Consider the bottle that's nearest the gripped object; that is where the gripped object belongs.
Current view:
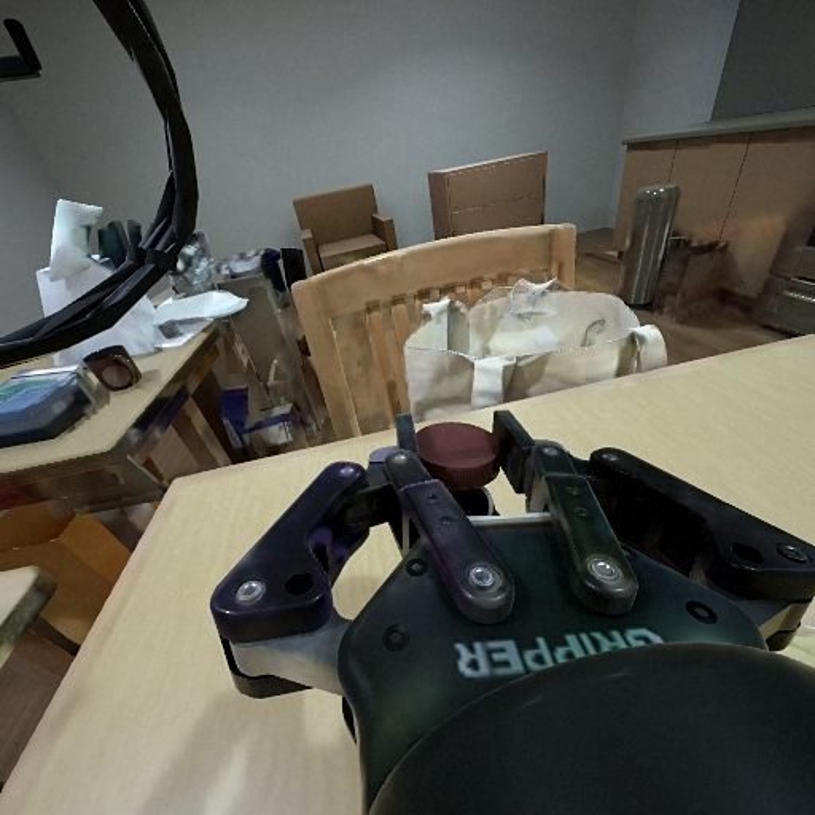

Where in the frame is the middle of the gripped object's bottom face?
[454, 462]

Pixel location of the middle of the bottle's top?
[456, 503]

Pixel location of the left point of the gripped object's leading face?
[409, 461]

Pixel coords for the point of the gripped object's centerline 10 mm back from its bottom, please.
[455, 443]

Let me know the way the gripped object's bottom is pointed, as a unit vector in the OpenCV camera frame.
[0.01, 0.90, 0.43]

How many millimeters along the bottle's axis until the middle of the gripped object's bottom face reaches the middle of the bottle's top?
21.5 mm

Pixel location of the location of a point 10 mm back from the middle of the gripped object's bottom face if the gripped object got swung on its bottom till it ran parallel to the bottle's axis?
[452, 445]

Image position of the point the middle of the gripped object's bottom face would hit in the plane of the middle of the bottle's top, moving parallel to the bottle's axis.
[458, 493]

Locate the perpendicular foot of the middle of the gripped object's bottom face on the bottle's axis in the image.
[452, 472]

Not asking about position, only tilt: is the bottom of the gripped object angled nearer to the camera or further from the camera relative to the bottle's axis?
nearer

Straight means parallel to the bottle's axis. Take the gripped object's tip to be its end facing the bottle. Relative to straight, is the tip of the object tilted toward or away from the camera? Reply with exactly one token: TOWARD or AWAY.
TOWARD

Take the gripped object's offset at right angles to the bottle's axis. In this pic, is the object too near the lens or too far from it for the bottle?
Too far

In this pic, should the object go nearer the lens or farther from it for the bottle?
Nearer

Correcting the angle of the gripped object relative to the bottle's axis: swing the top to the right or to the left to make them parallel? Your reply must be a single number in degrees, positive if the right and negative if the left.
-8

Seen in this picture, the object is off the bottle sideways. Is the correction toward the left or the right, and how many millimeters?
Toward the left, 1.3 mm
